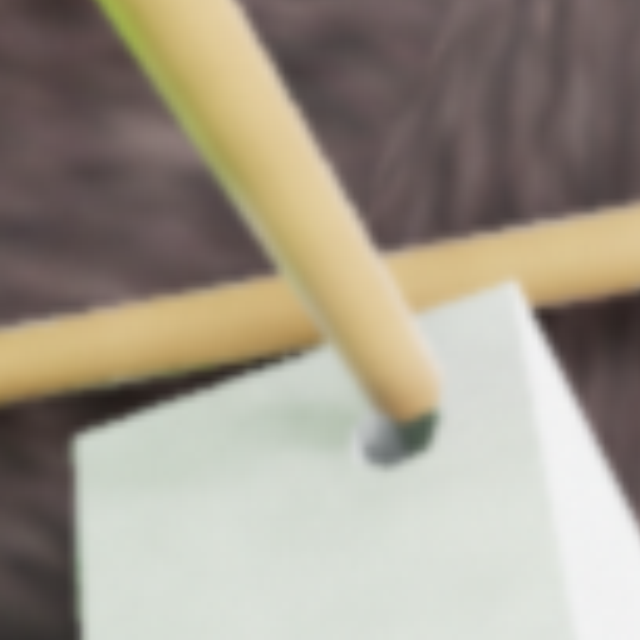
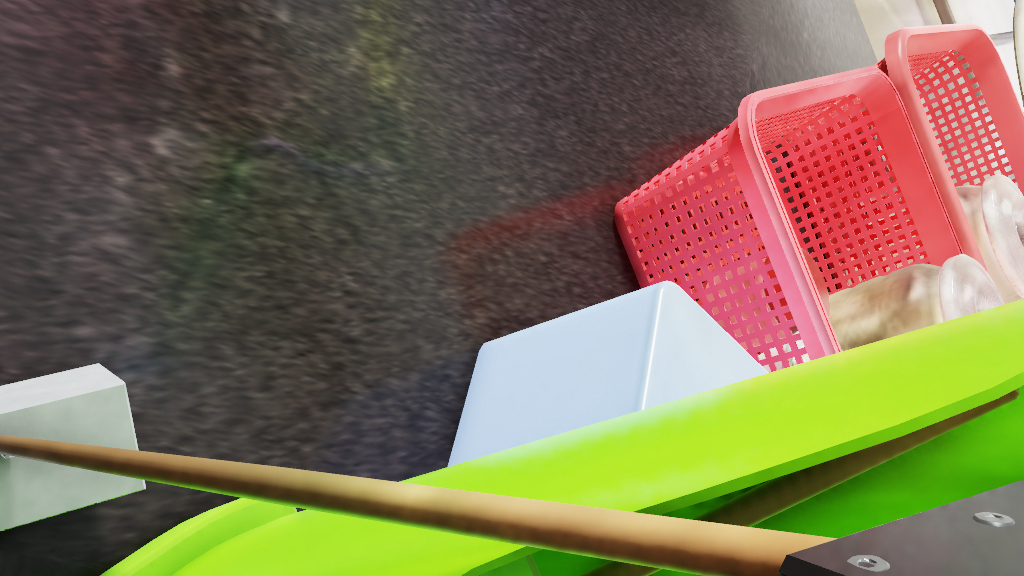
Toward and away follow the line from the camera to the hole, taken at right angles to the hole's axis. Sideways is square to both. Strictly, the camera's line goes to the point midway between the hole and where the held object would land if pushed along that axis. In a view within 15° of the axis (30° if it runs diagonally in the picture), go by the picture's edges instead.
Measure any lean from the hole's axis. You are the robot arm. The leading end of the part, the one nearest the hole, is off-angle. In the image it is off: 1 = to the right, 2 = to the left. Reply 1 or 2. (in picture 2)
2
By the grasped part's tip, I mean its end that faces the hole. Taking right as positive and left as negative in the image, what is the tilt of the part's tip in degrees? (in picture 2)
-19°
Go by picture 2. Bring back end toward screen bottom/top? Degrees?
Toward screen bottom, 5°
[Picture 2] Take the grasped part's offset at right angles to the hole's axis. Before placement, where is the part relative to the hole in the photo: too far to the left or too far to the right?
It's too far to the left.
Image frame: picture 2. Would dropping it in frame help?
Yes
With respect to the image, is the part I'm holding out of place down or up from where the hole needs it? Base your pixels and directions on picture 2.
up
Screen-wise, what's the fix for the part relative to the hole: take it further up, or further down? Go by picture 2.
Take it further down on the screen.
